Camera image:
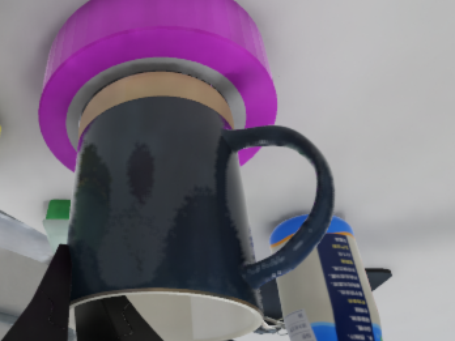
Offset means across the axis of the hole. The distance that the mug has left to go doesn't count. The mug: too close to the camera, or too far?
Too close
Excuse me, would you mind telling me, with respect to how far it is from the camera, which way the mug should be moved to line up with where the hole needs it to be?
Farther from the camera
